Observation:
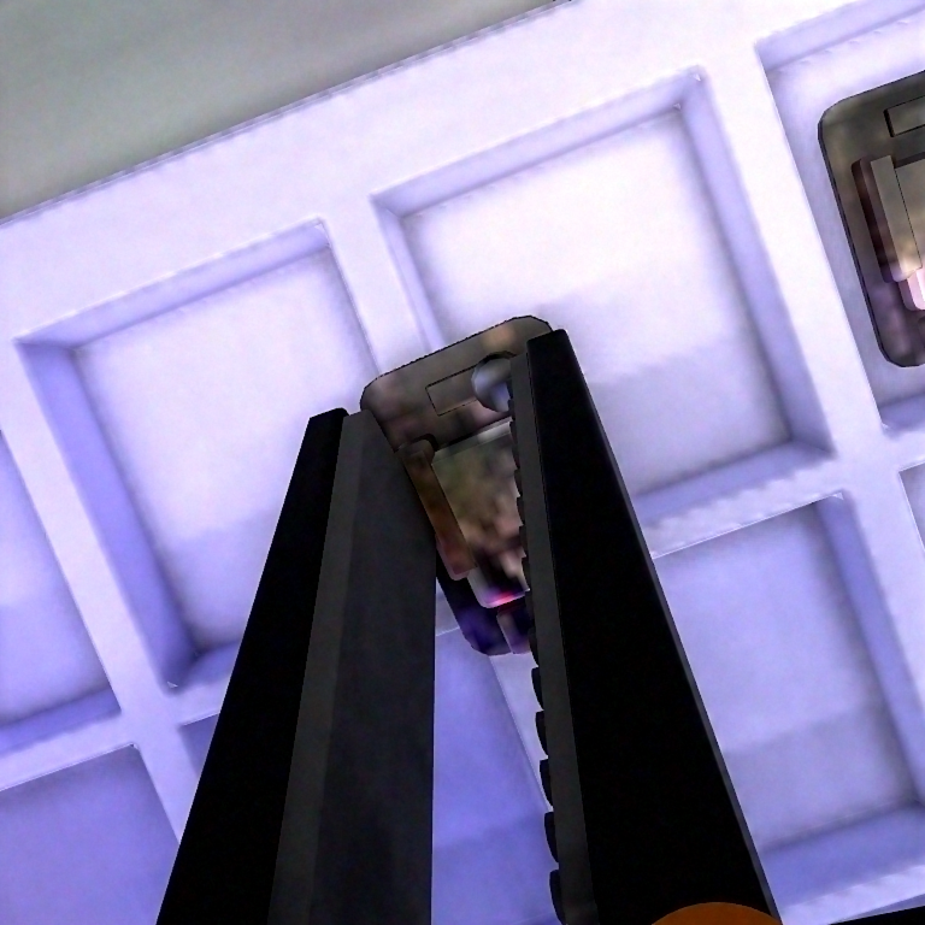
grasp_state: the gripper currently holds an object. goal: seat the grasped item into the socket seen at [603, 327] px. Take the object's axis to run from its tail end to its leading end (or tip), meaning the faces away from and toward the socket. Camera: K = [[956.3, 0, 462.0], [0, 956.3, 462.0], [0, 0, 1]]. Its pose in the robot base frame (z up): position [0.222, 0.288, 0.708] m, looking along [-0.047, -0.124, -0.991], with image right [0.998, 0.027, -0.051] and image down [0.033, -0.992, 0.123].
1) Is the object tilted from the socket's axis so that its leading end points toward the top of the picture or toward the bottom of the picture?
Up

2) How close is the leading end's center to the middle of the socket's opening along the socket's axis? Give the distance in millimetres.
Hard to tell from nearly end-on: roughly 3 to 17 mm. A side view would help.

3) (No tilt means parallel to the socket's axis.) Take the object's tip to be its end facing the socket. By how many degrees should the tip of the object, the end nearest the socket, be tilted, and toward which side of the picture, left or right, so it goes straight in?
4° to the left

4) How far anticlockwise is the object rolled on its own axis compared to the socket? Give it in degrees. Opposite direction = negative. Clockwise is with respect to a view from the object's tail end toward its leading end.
+3

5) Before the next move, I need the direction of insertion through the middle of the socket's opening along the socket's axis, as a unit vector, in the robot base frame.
[0.00, 0.00, -1.00]
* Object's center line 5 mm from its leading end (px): (506,502)
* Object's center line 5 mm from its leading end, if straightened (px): (509,497)
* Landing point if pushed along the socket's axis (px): (509,477)
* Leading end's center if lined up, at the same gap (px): (613,325)

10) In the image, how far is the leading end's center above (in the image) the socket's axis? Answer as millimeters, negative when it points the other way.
-20.7

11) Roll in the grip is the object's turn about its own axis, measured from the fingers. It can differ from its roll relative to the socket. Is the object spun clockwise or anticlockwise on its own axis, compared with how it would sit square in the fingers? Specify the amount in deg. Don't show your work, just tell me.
Anticlockwise, 4°

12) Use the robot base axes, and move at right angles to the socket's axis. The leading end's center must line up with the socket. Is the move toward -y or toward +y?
+y
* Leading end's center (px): (509,491)

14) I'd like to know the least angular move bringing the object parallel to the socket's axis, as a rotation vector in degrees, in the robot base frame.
[-7, 4, 0]

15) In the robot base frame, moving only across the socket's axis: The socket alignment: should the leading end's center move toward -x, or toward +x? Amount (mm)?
+x, 12.1 mm

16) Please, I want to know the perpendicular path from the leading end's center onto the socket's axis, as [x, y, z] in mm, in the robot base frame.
[12.1, 21.1, 0.0]
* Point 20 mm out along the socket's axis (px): (620,324)
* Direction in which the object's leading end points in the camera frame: [0.12, -0.24, 0.96]
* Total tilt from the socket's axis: 8°
